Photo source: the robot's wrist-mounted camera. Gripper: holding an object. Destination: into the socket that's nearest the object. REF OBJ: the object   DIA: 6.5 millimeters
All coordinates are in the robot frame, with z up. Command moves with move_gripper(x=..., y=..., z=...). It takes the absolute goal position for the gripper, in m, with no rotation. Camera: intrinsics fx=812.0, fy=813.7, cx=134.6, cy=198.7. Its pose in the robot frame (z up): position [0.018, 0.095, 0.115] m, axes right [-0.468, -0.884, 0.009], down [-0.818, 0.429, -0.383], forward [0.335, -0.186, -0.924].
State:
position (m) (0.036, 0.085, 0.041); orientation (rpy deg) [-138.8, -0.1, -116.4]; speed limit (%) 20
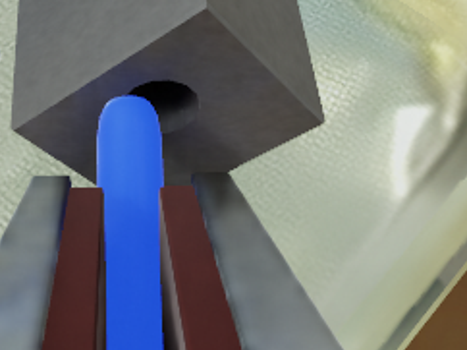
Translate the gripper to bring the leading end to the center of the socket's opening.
move_gripper(x=0.036, y=0.081, z=0.037)
